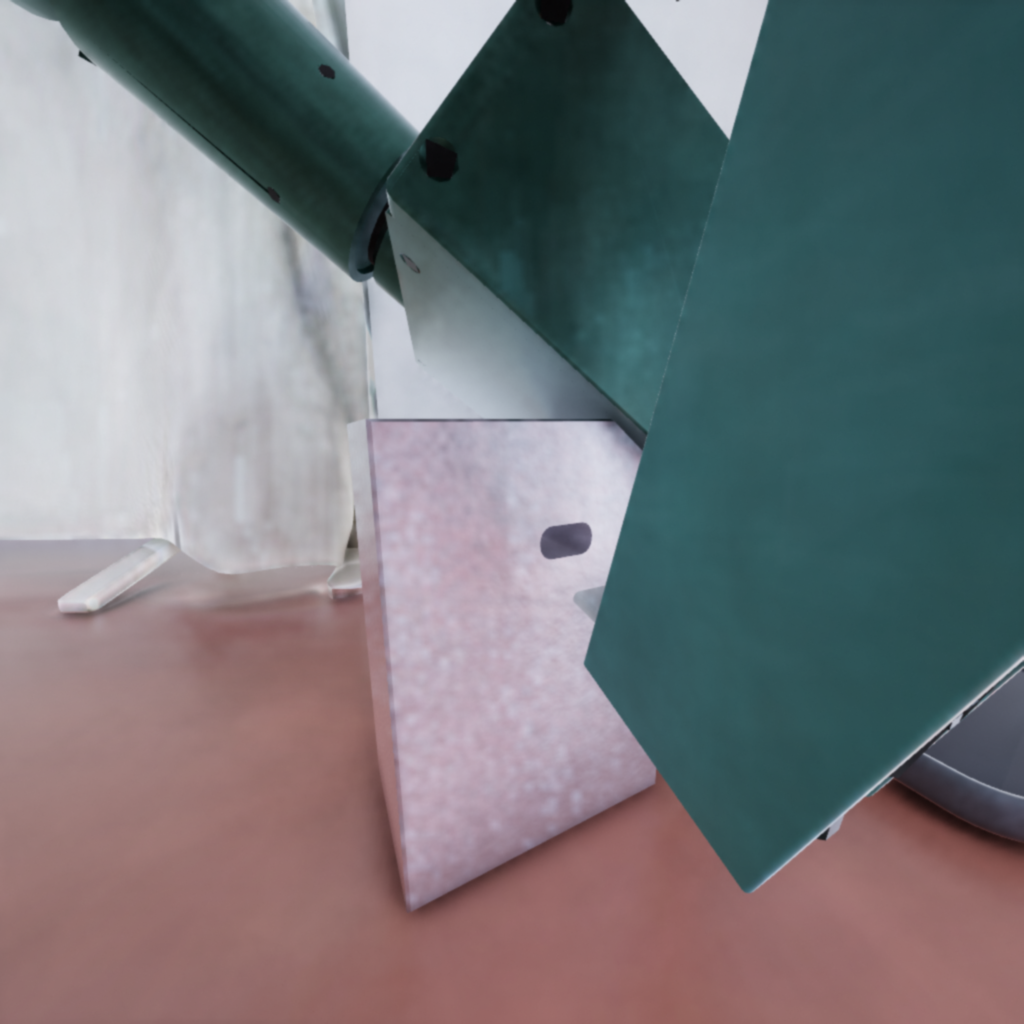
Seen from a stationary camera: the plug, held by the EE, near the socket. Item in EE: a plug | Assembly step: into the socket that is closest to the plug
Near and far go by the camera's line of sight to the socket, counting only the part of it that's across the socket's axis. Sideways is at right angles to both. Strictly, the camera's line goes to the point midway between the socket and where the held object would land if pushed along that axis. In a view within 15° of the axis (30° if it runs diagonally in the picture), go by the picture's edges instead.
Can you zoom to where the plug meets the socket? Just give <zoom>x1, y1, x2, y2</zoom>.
<zoom>460, 490, 630, 660</zoom>
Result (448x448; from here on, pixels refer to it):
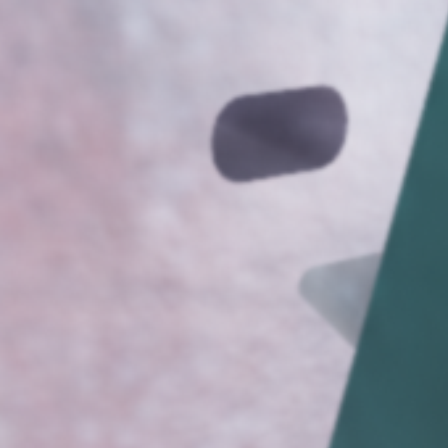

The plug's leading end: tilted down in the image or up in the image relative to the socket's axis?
up

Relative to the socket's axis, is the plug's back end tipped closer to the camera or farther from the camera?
farther

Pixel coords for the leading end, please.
[349, 271]

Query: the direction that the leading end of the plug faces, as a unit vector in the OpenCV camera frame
[-0.43, -0.38, 0.82]

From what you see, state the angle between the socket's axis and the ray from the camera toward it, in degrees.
37

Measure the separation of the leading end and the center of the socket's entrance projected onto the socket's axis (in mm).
10.8

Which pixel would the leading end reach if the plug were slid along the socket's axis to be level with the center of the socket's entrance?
[258, 219]

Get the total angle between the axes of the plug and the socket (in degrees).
12
